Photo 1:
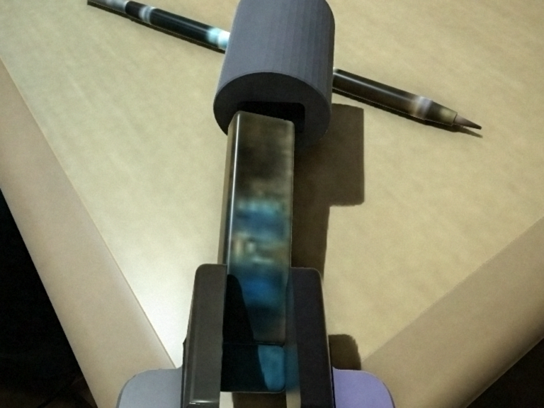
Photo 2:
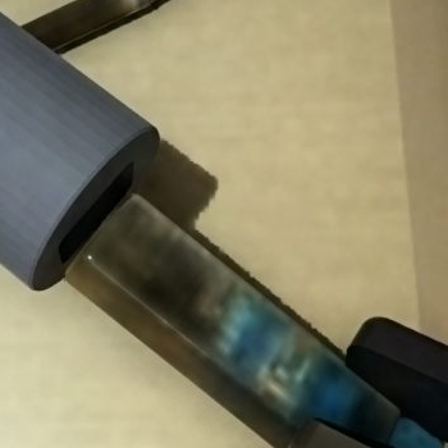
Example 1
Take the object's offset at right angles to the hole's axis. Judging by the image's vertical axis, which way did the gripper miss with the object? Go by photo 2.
Down

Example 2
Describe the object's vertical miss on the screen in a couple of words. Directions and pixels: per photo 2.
Too far down

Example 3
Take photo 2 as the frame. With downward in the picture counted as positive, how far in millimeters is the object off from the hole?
+2.7 mm

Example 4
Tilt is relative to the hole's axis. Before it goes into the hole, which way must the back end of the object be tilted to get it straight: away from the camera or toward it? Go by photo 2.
The back end must be tilted 13.6° toward the camera.

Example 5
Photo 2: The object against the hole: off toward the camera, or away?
toward the camera

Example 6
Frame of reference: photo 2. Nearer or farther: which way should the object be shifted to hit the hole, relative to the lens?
Farther

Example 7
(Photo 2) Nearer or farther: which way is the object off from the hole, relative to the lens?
Nearer
